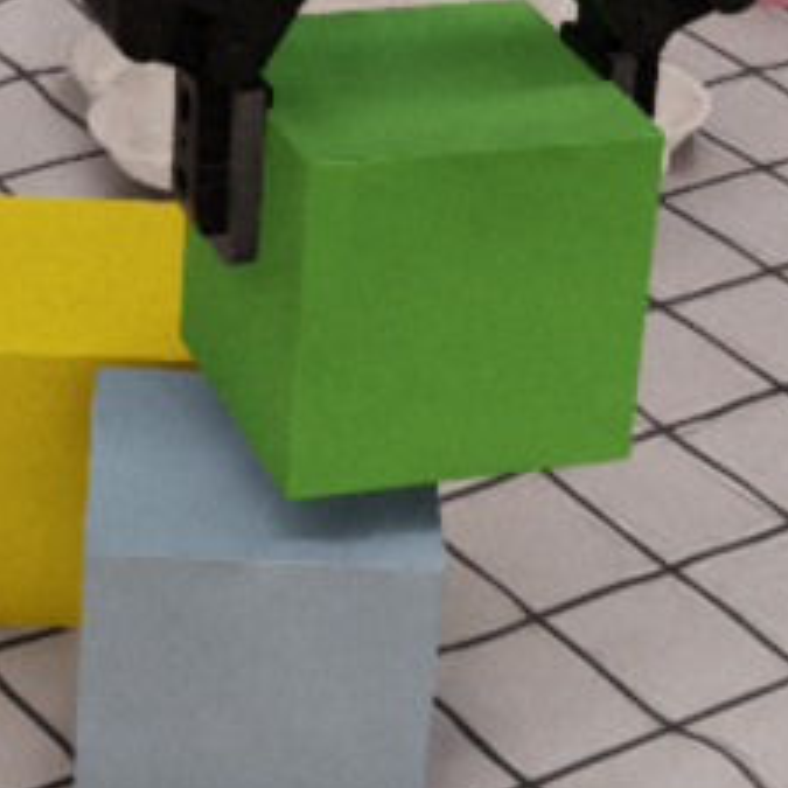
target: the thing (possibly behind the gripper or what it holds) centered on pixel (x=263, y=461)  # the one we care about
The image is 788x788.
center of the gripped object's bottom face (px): (397,398)
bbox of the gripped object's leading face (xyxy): [176, 305, 630, 503]
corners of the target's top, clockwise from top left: (94,363), (430,378), (447,568), (80,551)
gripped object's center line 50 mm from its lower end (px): (415,173)
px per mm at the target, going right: 5.0
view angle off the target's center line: 58 degrees
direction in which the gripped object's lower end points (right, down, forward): [-0.05, 0.90, 0.43]
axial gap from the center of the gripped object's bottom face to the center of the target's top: 8.6 mm
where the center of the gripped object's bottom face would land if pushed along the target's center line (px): (394,434)
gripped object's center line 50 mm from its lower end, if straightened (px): (416,179)
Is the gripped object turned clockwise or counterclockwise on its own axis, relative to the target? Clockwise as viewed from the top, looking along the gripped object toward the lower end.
counterclockwise
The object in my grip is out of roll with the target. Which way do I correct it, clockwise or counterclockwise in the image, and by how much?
Clockwise, by 18°.
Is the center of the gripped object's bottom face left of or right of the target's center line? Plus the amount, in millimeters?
right, 25.9 mm
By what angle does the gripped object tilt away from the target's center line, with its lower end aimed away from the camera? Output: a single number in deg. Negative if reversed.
-3
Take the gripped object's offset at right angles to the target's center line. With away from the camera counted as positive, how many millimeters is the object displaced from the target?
13.9 mm
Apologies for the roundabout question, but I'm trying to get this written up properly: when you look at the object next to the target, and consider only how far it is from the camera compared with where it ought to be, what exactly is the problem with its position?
It's too far from the camera
